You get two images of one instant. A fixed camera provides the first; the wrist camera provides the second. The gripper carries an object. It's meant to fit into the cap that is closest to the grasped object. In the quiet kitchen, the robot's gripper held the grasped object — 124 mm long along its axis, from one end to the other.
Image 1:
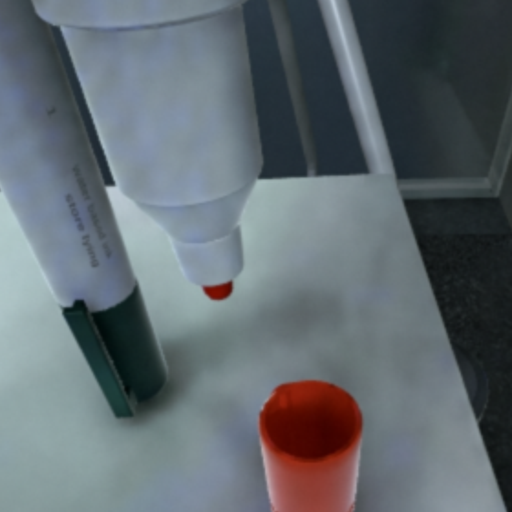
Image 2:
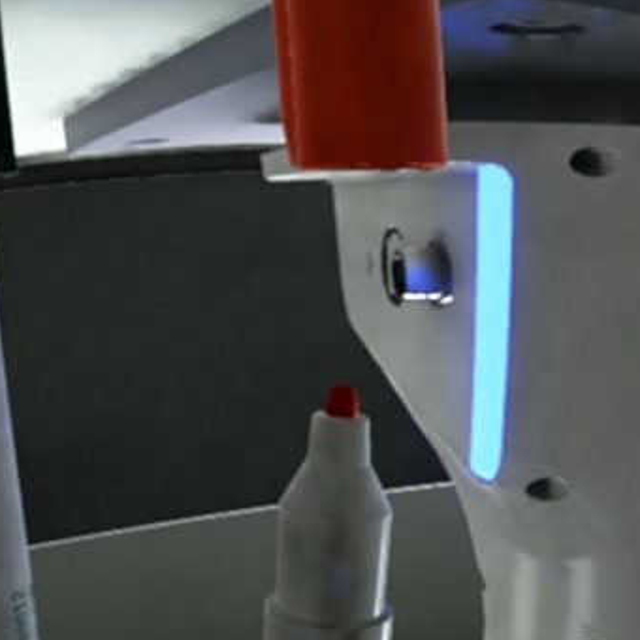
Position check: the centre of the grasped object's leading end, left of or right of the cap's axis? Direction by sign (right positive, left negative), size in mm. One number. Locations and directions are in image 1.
-10.4

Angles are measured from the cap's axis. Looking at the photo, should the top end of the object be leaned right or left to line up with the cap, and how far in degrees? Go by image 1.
Right, 3°

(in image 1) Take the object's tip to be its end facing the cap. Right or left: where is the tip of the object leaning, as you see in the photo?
right

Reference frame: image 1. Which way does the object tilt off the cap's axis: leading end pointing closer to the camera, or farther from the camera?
Closer

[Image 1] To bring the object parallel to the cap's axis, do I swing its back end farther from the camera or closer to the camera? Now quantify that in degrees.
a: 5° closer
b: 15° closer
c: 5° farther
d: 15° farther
a
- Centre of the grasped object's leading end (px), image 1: [220, 296]
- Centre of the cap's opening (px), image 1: [310, 419]
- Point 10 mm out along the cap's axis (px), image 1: [309, 381]
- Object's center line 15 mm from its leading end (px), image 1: [192, 177]
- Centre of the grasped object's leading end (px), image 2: [342, 385]
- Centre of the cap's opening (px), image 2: [372, 166]
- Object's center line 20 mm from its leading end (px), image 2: [333, 534]
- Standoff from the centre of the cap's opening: 27.2 mm
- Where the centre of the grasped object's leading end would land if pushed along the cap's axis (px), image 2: [328, 170]
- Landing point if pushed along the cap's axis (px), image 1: [245, 421]

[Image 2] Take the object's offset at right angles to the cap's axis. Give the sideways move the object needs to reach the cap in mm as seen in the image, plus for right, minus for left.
+5.1 mm

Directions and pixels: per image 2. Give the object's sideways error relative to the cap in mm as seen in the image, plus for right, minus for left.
-5.1 mm

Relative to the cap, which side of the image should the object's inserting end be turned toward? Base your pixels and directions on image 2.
Left
